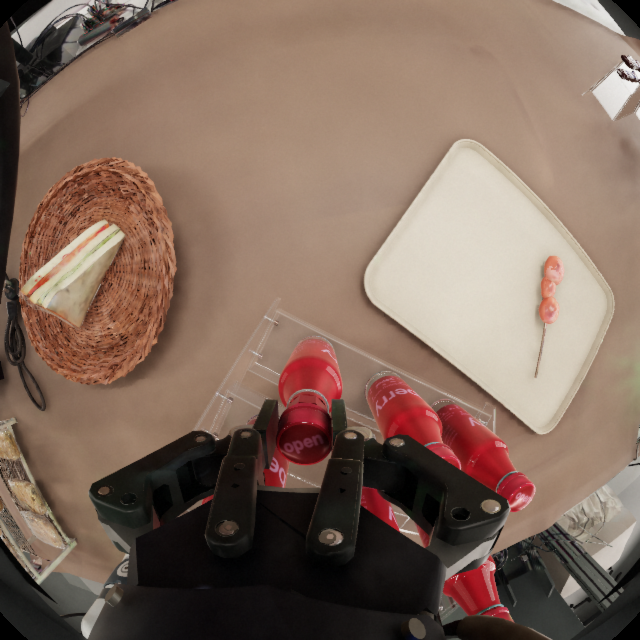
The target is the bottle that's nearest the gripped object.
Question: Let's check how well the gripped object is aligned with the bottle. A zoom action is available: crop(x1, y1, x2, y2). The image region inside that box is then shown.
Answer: crop(240, 360, 340, 460)
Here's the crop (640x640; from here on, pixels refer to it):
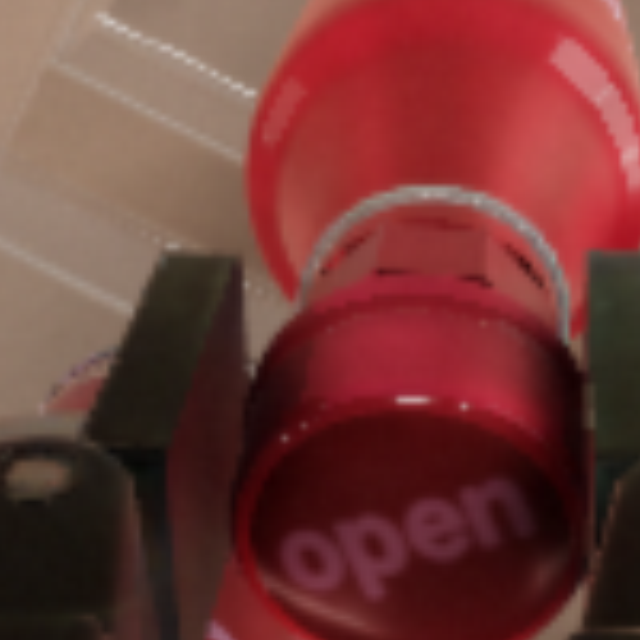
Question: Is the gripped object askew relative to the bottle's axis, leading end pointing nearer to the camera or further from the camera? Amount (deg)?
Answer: Nearer, 7°
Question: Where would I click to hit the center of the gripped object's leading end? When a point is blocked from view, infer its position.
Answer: (420, 425)
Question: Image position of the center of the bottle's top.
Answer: (422, 392)
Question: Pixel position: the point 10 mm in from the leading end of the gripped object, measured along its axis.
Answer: (414, 491)
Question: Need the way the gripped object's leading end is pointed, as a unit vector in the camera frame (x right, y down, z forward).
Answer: [0.00, -0.20, 0.98]
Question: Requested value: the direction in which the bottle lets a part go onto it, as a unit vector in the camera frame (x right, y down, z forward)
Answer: [0.01, -0.07, 1.00]
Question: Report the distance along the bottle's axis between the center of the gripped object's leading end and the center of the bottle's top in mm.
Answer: 5.7 mm
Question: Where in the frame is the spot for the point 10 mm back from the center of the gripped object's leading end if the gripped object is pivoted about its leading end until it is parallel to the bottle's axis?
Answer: (413, 477)
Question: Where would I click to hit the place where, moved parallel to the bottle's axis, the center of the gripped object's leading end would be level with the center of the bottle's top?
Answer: (423, 399)
